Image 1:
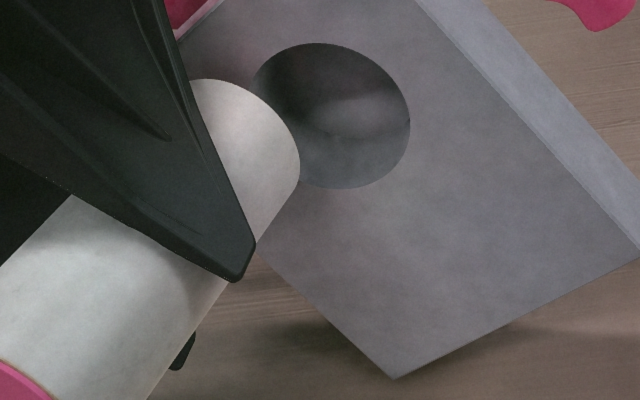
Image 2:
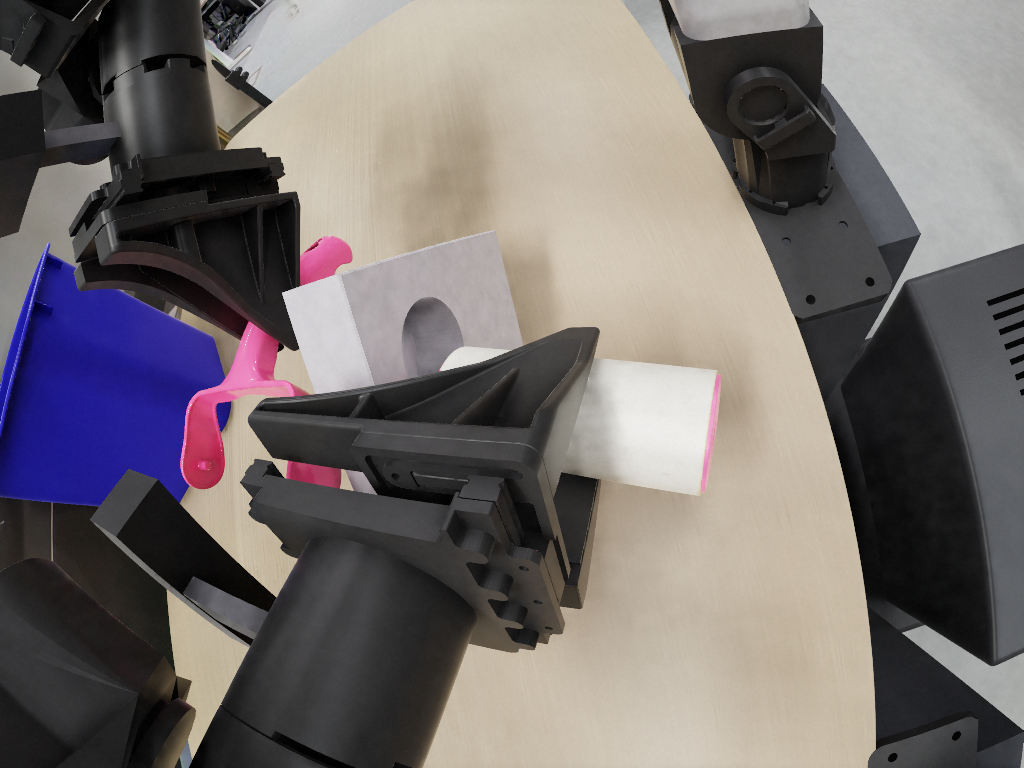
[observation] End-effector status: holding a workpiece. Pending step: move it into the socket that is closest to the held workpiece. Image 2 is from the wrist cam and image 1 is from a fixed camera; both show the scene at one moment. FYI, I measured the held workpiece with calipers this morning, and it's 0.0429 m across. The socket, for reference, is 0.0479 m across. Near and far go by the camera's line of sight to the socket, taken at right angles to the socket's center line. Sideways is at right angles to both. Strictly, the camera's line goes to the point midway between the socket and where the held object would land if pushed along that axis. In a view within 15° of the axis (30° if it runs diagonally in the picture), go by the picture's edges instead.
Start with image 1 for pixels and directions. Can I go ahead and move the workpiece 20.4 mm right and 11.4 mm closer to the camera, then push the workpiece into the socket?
No. Swing the workpiece's rear end 7° right and 8° closer to the camera, pivoting on its leading end. Then make that move, and guide it straight in.
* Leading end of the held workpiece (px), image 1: (231, 143)
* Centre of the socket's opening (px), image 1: (326, 119)
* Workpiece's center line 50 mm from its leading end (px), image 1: (134, 259)
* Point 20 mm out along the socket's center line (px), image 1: (309, 157)
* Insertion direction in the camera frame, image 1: [0.24, -0.57, 0.78]
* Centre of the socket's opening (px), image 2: (436, 350)
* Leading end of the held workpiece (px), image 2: (459, 398)
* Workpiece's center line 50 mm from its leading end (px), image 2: (575, 415)
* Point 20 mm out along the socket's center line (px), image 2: (474, 344)
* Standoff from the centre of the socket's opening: 15.8 mm
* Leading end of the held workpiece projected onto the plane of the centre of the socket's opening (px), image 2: (429, 400)
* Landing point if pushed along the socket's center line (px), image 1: (248, 114)
